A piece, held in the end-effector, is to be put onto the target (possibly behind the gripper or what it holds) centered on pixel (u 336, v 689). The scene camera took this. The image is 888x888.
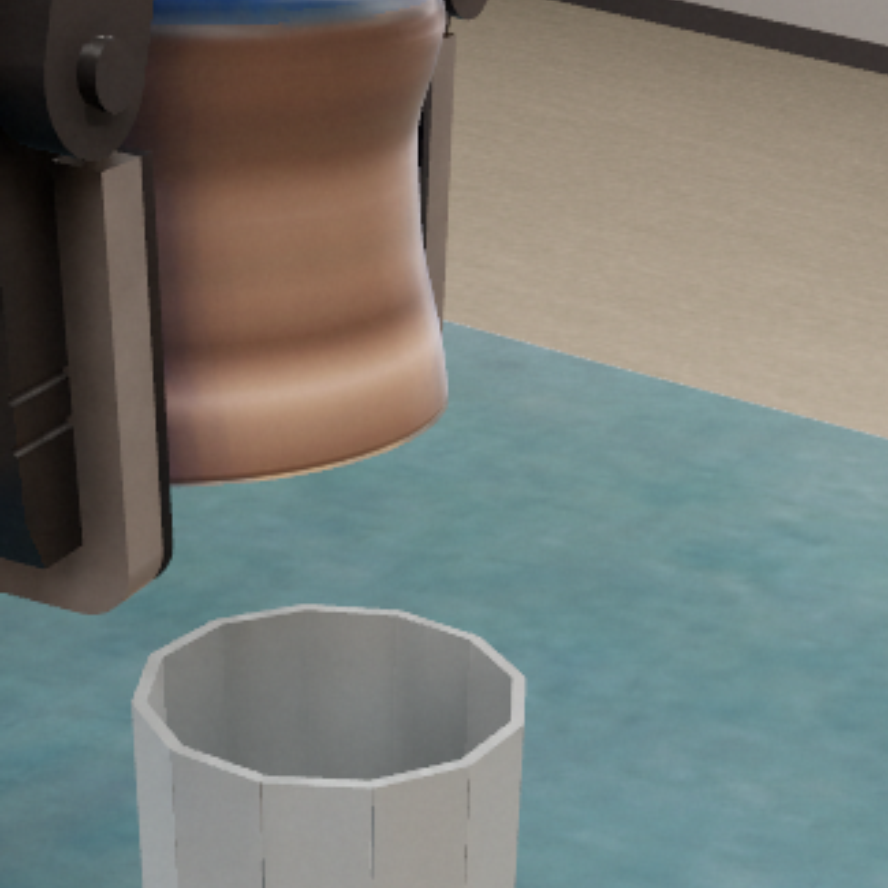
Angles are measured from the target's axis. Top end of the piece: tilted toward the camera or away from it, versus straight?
Away

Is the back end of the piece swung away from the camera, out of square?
Yes

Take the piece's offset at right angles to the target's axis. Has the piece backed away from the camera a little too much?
No

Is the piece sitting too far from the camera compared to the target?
No

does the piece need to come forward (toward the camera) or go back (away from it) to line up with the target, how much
back, 3.5 mm

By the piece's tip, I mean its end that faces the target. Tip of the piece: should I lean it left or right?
Left.

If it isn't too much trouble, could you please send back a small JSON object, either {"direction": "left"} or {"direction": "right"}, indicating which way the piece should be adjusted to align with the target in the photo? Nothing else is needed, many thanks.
{"direction": "right"}

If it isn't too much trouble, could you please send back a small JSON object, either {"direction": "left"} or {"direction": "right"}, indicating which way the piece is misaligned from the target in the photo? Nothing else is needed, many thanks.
{"direction": "left"}
